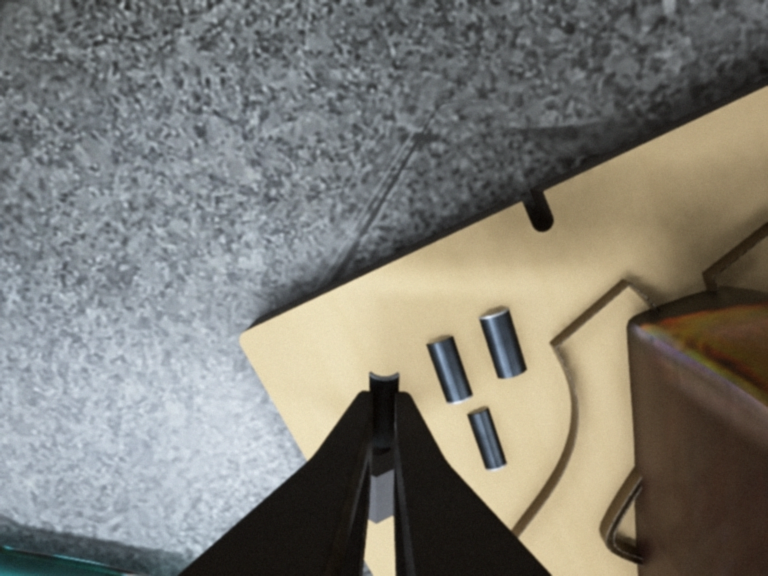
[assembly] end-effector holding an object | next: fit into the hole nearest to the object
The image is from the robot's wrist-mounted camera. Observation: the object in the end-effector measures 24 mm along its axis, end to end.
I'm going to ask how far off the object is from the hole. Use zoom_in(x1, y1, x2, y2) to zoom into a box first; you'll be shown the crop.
zoom_in(310, 320, 510, 520)
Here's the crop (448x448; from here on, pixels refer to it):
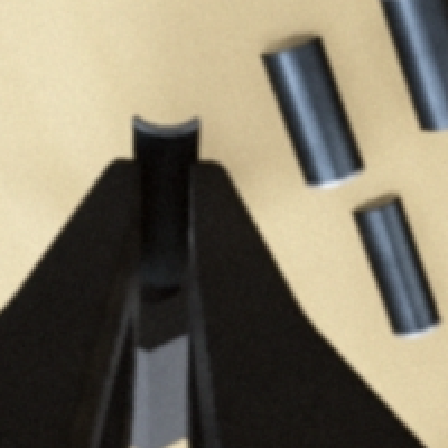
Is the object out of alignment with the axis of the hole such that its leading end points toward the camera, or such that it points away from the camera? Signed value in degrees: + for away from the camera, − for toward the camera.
1
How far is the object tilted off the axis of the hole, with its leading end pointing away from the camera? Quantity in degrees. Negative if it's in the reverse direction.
1
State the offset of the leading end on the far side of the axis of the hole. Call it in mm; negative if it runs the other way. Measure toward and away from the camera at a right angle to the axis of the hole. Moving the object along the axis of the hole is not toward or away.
-4.5
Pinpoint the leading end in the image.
[165, 278]
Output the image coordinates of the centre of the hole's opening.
[150, 293]
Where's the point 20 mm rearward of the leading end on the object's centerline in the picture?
[165, 152]
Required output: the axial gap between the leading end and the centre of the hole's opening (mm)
8.3 mm
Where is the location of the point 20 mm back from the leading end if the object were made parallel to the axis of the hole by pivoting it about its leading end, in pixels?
[166, 150]
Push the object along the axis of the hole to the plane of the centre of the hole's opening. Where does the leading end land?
[165, 325]
